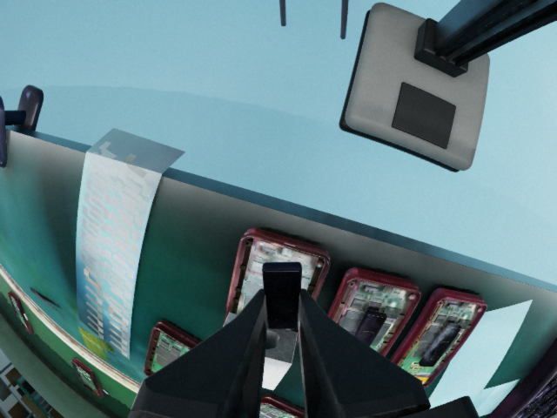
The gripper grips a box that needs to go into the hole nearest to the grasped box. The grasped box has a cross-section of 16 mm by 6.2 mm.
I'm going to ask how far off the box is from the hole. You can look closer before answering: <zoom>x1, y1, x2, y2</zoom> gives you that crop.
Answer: <zoom>200, 240, 360, 400</zoom>
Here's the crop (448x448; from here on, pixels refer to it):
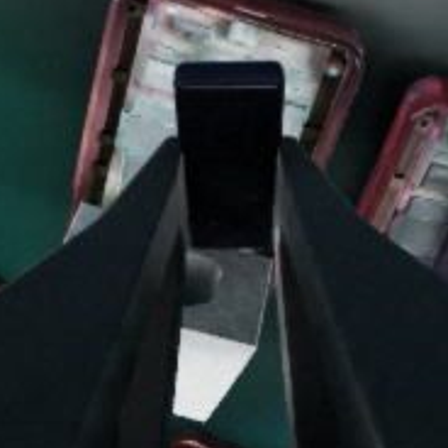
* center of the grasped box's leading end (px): (231, 240)
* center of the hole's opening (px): (161, 271)
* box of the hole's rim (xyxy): [103, 233, 220, 305]
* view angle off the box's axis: 32°
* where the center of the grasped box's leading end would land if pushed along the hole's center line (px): (228, 245)
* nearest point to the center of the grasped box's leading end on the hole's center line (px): (163, 266)
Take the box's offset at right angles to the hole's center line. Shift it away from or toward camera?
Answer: Toward
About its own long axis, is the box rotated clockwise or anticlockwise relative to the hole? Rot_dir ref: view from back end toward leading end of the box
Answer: anticlockwise
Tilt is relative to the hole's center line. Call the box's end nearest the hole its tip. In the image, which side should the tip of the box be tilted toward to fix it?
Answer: Left
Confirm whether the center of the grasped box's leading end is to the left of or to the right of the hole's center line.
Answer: right
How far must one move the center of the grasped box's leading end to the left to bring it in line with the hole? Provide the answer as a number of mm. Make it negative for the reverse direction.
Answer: +10
